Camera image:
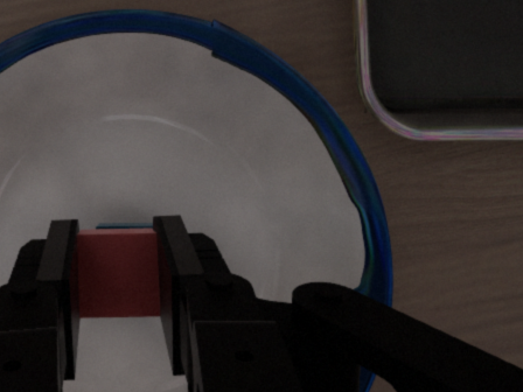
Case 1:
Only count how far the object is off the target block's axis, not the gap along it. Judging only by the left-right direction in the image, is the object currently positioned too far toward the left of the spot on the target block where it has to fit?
Yes

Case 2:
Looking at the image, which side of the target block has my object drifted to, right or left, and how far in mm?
Left, 4 mm

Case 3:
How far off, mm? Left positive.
4 mm
